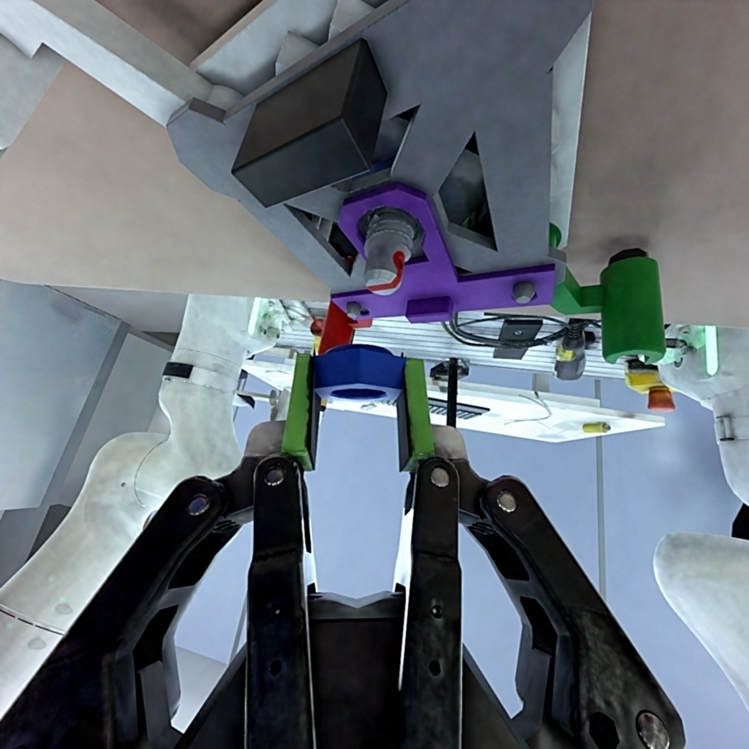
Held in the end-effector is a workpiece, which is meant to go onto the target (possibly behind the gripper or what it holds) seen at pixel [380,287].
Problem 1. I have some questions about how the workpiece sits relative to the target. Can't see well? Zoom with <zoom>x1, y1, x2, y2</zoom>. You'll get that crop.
<zoom>240, 250, 450, 460</zoom>
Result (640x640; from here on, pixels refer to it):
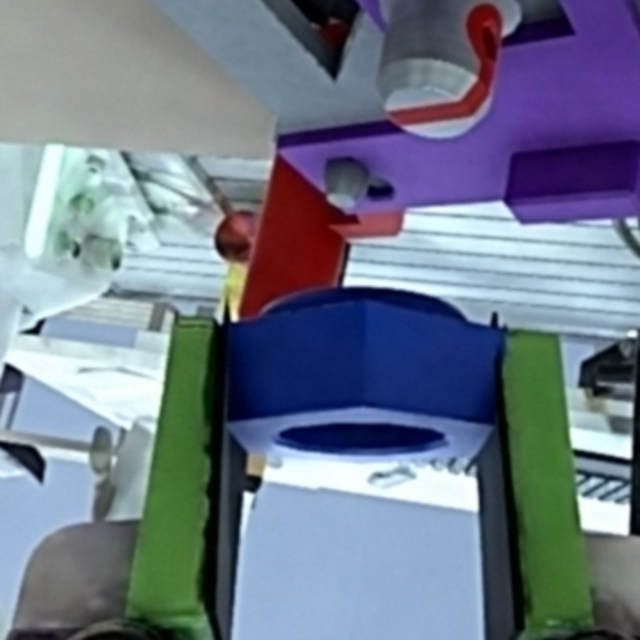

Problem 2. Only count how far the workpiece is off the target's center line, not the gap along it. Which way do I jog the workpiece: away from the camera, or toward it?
toward

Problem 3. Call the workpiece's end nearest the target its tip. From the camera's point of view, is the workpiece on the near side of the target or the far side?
The far side.

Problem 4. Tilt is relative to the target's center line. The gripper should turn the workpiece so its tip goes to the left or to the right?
So the tip goes to the right.
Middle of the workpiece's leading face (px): (363, 319)
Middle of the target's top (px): (428, 114)
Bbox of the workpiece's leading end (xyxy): [255, 281, 471, 349]
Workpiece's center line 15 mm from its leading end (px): (362, 433)
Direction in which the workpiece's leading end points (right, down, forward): [0.00, -0.97, 0.25]
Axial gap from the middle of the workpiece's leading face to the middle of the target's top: 29.5 mm
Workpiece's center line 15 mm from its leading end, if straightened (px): (341, 430)
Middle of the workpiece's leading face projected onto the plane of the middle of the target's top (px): (403, 121)
